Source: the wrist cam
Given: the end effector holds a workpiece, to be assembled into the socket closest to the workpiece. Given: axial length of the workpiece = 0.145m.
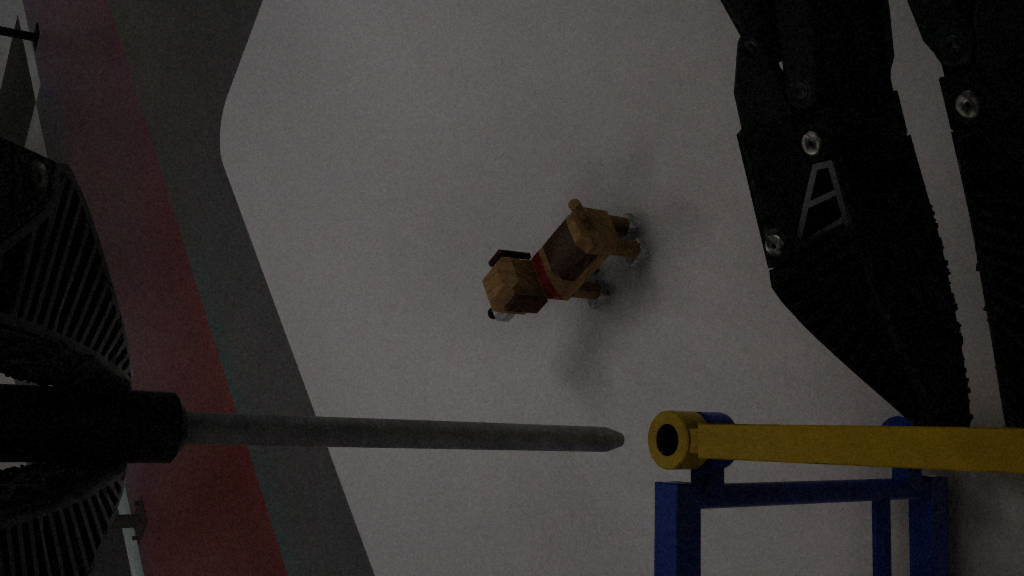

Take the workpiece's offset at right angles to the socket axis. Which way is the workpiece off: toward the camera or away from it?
Away from the camera, 10 mm.
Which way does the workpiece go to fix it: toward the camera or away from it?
Toward the camera, 10 mm.
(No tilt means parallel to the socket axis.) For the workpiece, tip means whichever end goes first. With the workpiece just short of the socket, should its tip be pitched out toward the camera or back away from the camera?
Out toward the camera
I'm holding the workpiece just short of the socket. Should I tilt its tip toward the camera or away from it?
Toward the camera.
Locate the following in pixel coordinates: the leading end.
[619, 439]
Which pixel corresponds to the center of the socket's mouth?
[667, 440]
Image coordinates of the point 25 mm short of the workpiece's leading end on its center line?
[539, 437]
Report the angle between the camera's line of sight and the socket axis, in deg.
47
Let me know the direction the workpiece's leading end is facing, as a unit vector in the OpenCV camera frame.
[0.80, 0.10, 0.60]
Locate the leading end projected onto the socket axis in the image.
[647, 439]
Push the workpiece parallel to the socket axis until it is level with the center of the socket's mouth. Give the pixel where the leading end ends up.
[638, 439]
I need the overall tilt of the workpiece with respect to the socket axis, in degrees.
2
